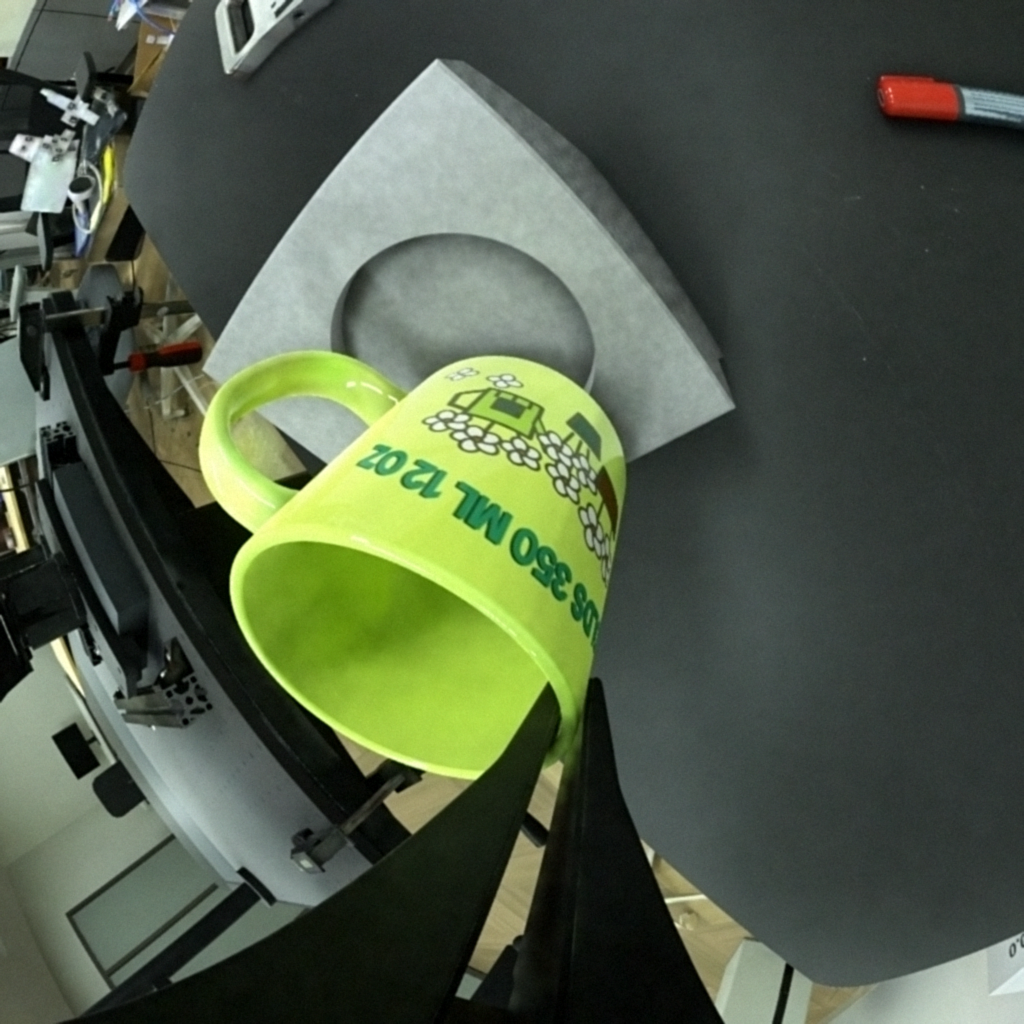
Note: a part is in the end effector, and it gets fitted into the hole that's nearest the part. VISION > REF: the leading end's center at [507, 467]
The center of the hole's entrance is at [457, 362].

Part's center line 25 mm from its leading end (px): [485, 507]
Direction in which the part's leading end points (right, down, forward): [0.28, -0.57, 0.78]
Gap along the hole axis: 11 mm
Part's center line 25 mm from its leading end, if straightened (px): [498, 521]
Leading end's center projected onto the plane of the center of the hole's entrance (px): [511, 446]

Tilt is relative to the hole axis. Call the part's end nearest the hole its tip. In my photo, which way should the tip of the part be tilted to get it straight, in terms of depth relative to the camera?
Toward the camera

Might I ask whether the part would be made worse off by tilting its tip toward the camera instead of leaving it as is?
No

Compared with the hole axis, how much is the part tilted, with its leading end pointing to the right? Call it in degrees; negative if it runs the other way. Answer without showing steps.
12.3

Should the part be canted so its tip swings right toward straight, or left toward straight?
Left

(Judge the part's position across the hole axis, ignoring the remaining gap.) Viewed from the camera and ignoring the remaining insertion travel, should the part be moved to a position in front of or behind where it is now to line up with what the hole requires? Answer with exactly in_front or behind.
in_front

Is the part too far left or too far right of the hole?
right

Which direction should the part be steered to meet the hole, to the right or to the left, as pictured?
It should be steered to the left.
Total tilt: 15.9 degrees
